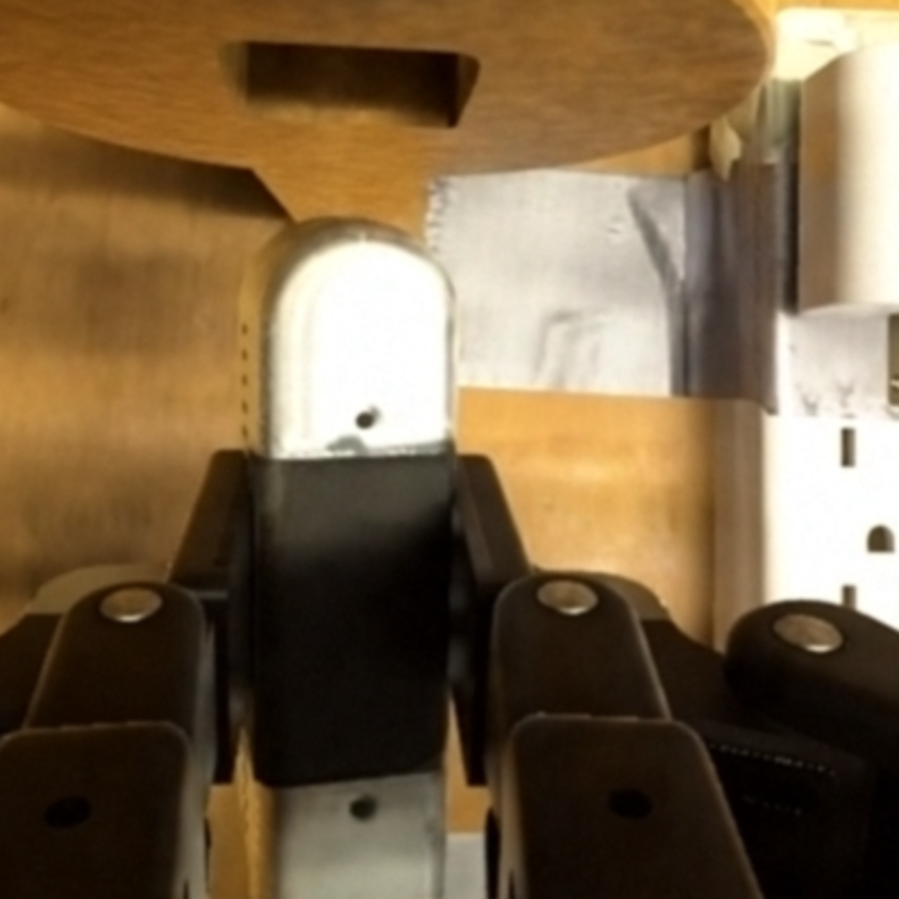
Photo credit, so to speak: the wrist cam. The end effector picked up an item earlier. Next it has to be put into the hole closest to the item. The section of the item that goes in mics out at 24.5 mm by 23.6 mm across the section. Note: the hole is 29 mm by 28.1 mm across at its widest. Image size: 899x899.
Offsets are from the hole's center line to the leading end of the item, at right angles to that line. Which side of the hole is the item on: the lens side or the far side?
the far side
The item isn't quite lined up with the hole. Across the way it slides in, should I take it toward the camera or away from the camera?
toward
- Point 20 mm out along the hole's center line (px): (341, 263)
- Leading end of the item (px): (345, 217)
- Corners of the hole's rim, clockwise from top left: (209, 38), (489, 53), (455, 129), (237, 118)
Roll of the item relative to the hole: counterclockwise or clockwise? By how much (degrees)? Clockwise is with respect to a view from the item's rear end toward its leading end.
Clockwise, 10°
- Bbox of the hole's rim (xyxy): [209, 38, 489, 129]
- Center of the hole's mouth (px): (348, 89)
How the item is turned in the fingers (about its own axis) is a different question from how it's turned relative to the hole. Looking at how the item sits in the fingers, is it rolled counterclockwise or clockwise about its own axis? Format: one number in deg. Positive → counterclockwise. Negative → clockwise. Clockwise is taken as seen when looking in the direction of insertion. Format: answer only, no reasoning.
-10
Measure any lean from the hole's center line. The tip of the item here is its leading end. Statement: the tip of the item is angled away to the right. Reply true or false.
false
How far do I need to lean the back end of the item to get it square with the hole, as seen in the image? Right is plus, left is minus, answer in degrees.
-2°
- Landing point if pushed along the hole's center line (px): (349, 103)
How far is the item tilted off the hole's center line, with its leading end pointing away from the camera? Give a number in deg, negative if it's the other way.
-11
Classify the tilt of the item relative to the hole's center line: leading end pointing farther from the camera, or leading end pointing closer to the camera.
Closer
